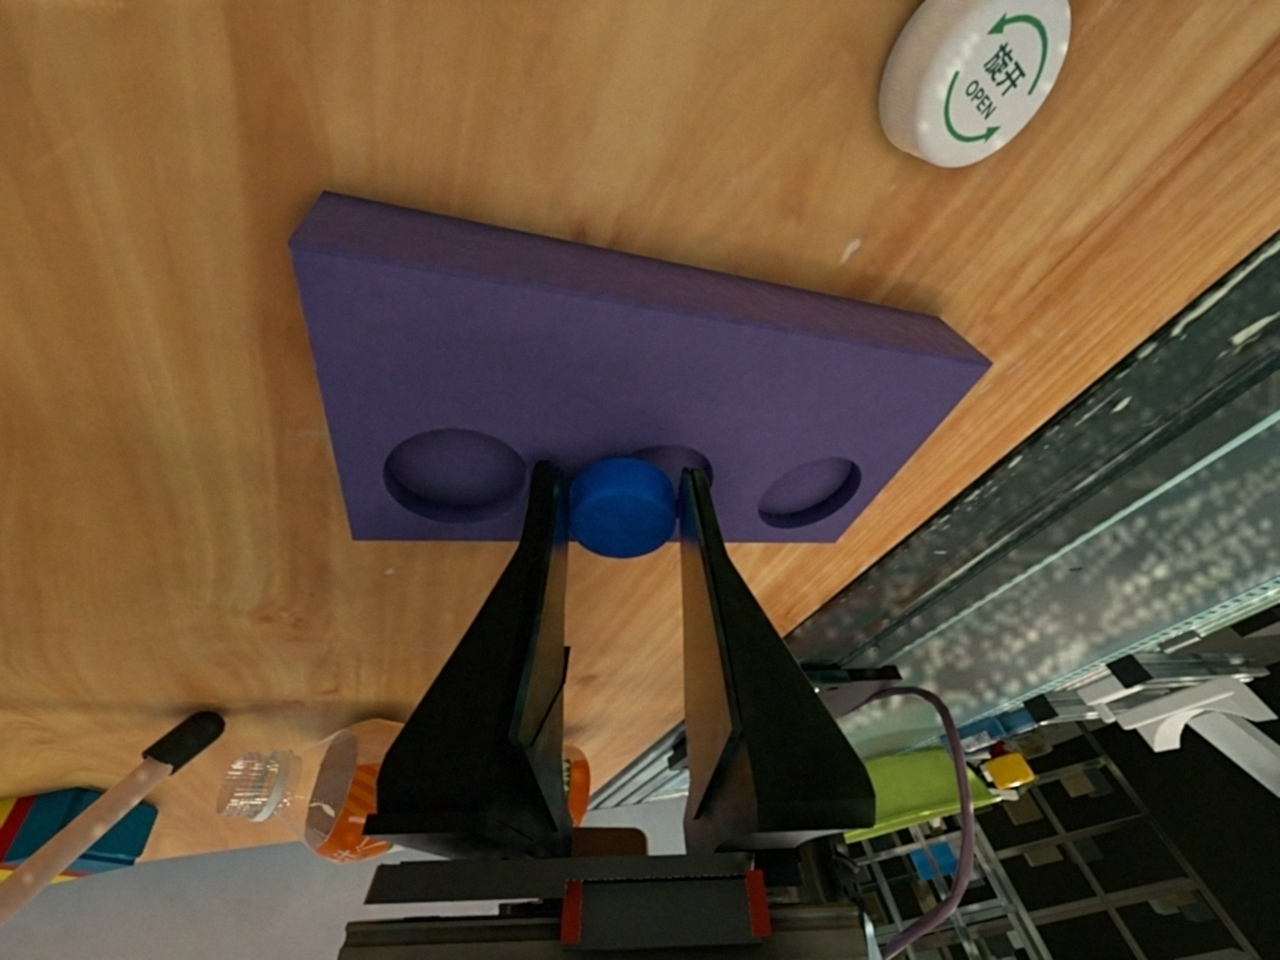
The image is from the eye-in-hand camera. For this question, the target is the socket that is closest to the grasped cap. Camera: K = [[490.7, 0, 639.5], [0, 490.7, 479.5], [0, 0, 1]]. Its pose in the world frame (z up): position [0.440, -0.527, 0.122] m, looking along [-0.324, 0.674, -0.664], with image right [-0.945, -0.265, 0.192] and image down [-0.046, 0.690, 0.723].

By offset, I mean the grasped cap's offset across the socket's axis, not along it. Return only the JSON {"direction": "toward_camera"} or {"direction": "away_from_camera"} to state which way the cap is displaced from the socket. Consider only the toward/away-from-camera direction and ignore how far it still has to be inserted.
{"direction": "toward_camera"}
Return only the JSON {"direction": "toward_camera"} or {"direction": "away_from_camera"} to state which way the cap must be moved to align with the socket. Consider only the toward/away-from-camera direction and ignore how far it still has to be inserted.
{"direction": "away_from_camera"}
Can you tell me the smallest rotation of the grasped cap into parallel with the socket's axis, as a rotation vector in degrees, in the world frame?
[-1, -10, 0]
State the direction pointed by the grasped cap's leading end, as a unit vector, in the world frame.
[-0.18, 0.02, -0.98]
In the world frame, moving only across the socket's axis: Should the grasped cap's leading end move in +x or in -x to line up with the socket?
-x
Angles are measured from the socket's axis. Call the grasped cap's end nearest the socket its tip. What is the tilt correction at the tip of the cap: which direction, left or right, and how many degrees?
Left, 9°
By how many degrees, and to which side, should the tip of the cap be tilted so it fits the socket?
9° to the left
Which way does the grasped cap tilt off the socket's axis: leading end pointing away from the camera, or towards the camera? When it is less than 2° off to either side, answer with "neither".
Away
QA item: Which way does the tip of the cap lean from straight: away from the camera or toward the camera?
The tip leans 5° away from the camera.
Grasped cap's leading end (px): (622, 496)
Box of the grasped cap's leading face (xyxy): [570, 457, 674, 530]
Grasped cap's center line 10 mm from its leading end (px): (622, 522)
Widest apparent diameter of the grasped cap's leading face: 104 px
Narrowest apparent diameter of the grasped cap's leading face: 73 px
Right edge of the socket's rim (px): (713, 474)
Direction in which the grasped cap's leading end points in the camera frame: [-0.03, -0.69, 0.73]
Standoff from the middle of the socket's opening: 3.4 mm
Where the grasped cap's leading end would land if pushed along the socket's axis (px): (620, 488)
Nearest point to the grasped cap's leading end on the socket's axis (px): (658, 497)
